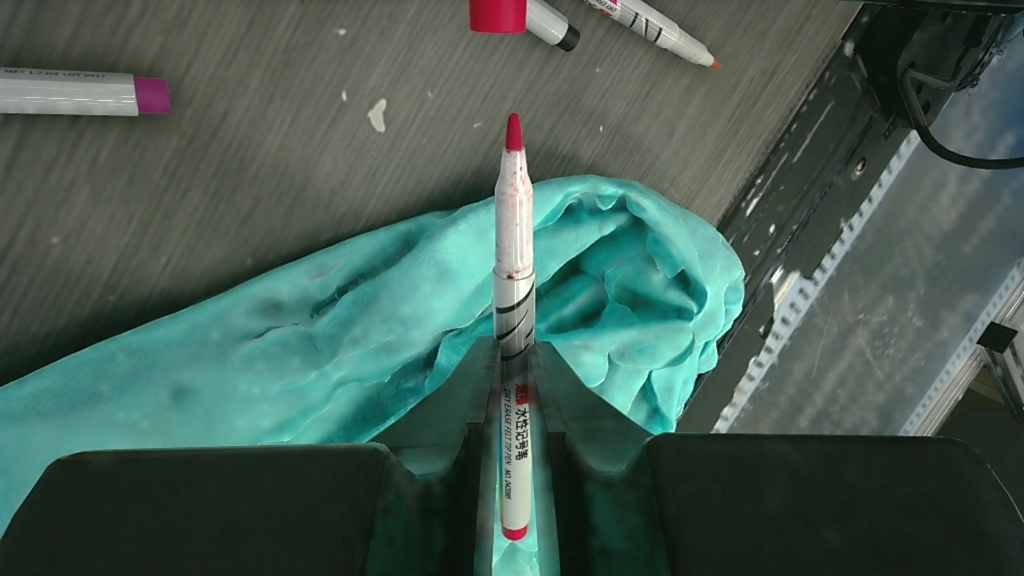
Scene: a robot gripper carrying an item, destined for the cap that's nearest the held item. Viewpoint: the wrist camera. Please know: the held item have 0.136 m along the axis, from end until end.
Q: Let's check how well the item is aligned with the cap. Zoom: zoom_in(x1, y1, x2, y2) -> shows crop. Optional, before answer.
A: zoom_in(380, 0, 670, 290)
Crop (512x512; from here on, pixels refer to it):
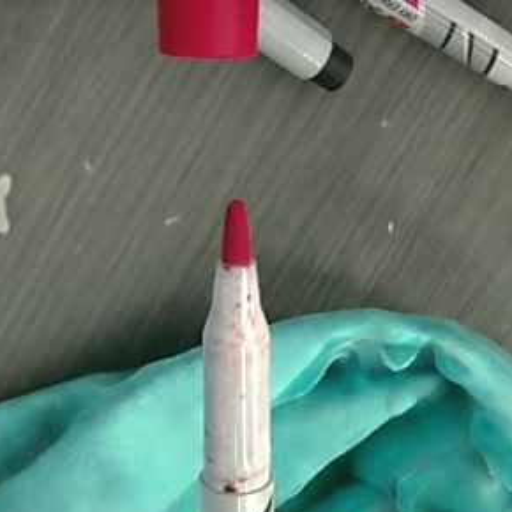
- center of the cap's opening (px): (207, 54)
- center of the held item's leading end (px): (236, 199)
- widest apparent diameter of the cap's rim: 83 px
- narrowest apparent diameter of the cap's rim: 7 px
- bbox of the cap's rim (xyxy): [166, 51, 249, 57]
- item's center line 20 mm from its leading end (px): (236, 363)
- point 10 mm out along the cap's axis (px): (207, 151)
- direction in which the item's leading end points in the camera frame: [0.00, -0.84, -0.54]
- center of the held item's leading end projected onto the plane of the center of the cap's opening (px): (238, 58)
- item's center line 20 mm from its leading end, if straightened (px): (233, 368)
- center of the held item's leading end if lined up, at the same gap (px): (207, 191)
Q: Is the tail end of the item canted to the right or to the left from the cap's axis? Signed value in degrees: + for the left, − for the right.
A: -1
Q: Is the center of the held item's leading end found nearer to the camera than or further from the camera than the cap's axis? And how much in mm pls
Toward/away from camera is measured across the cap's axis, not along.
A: Can't tell exactly from this view: probably between 12.0 mm nearer and 1.0 mm nearer. A closer look or another angle would help.
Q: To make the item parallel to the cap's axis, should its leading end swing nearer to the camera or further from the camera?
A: further
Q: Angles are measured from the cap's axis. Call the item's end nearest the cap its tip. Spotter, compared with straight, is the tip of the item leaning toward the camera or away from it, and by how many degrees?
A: Toward the camera, 4°
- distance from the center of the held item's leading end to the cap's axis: 5.4 mm
